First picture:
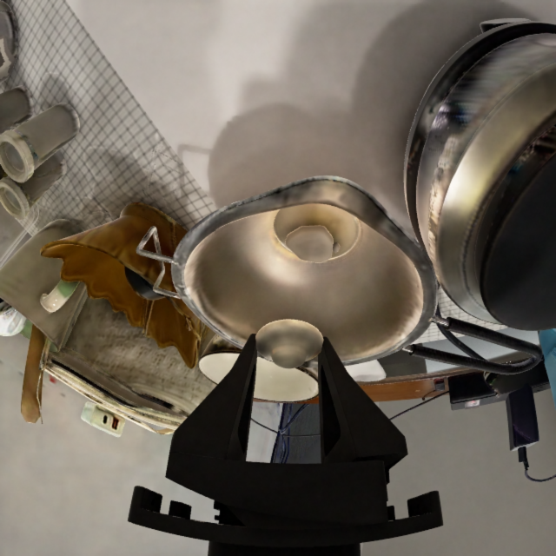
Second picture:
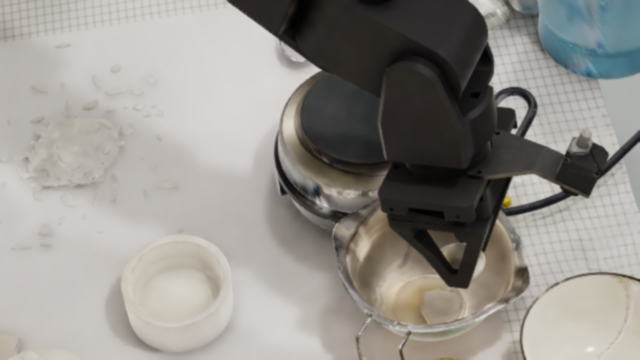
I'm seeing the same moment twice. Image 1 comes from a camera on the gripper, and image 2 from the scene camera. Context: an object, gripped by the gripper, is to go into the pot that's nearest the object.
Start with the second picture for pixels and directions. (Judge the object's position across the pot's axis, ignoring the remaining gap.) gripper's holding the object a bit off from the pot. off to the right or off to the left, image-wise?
to the right
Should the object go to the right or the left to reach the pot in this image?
The left
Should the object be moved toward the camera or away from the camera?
away from the camera
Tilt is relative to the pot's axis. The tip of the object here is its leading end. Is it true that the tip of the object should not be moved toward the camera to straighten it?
Yes
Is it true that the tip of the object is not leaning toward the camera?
No
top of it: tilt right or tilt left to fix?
right
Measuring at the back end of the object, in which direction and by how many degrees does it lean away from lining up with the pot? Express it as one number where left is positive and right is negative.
+4°
